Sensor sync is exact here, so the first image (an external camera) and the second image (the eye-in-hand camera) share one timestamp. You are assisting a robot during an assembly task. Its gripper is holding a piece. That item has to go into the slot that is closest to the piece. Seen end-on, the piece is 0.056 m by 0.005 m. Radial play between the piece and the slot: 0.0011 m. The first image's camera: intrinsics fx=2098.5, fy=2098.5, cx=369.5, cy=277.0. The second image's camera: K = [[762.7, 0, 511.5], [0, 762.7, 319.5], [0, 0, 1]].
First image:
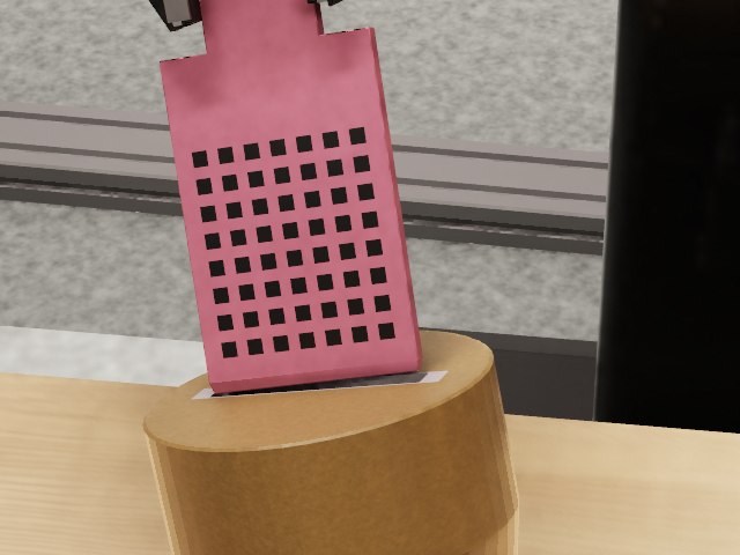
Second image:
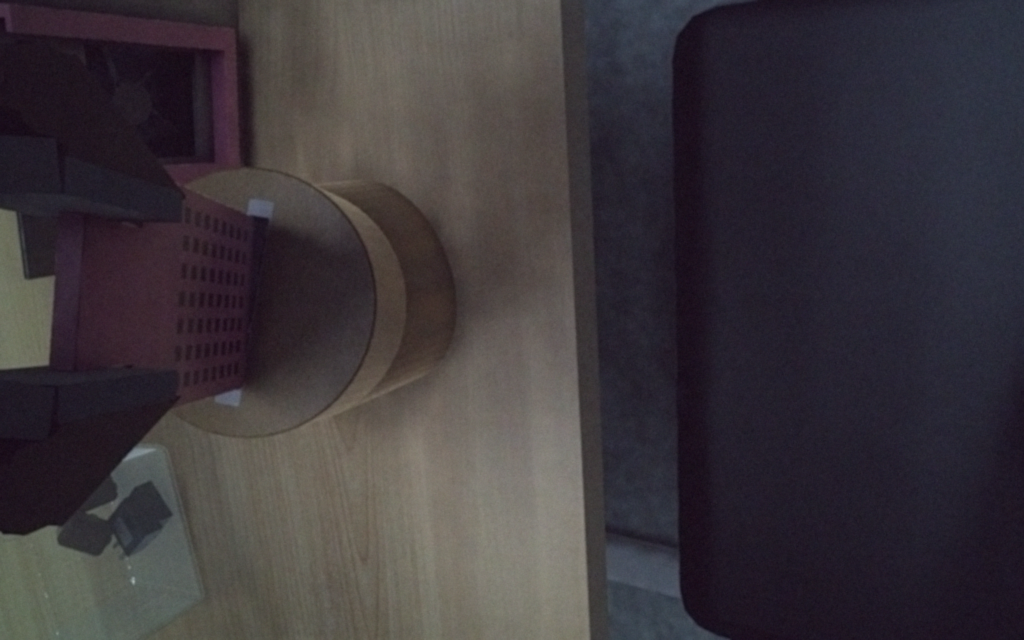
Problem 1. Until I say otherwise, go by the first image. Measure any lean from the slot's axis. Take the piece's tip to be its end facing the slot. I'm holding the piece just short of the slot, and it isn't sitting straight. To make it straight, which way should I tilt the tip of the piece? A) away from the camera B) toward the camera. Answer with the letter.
A
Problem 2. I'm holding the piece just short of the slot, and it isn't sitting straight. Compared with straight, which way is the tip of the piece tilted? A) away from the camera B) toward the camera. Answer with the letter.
B
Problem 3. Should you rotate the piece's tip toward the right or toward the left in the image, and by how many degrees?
Toward the right, 2.9°
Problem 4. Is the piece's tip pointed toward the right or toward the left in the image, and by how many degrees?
Toward the left, 2.9°
